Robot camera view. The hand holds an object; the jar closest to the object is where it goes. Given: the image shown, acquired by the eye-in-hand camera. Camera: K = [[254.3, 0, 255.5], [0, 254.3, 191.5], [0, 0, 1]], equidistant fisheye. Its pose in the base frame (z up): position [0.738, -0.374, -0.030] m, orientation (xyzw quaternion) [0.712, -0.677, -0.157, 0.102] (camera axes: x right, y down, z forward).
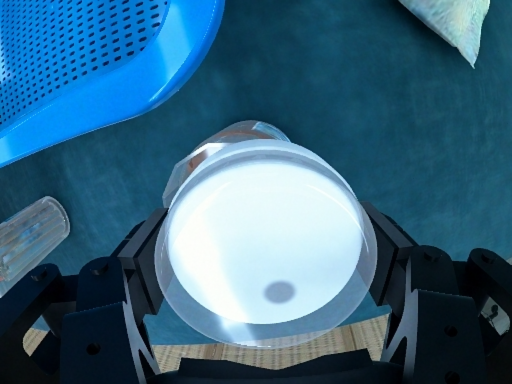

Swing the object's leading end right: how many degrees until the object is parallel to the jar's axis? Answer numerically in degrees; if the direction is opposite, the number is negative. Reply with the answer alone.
+5
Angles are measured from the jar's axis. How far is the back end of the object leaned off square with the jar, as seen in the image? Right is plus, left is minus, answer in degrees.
5°
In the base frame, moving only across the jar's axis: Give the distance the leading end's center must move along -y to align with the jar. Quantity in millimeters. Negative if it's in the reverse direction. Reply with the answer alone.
-13.1
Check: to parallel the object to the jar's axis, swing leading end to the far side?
No
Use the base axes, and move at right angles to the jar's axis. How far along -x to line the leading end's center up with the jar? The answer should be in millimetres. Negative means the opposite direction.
-1.4
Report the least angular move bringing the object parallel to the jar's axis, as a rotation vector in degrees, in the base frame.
[-5, -1, 0]
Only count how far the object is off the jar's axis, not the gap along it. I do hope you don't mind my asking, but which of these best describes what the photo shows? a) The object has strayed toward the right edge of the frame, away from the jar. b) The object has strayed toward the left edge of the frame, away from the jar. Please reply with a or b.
a
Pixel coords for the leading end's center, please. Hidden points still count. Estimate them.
(263, 228)
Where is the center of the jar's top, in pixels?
(232, 216)
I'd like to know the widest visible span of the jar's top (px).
147
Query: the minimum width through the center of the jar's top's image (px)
130
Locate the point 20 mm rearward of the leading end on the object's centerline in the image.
(266, 257)
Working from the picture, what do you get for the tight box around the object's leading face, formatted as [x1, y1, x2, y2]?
[176, 138, 349, 293]
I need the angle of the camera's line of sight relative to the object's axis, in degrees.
28
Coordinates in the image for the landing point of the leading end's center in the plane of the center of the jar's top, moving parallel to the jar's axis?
(264, 222)
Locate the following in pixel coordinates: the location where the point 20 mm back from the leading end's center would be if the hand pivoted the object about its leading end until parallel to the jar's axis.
(260, 258)
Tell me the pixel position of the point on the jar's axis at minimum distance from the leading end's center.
(230, 222)
